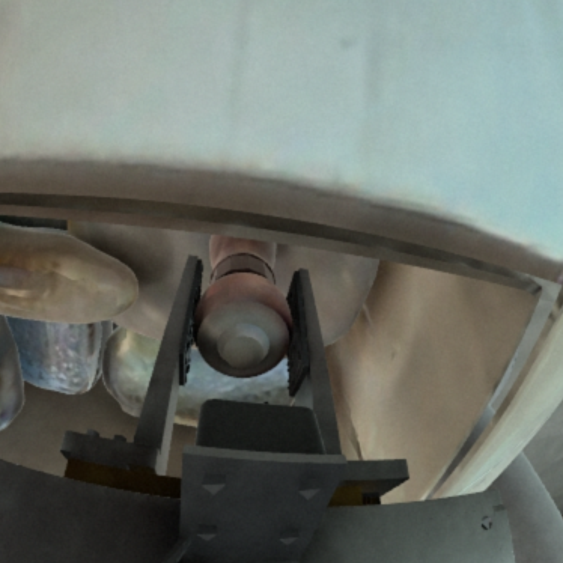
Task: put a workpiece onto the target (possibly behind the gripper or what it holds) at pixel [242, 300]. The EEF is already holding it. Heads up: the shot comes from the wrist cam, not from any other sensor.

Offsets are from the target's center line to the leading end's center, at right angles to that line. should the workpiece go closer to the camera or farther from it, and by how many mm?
farther from the camera, 5.2 mm
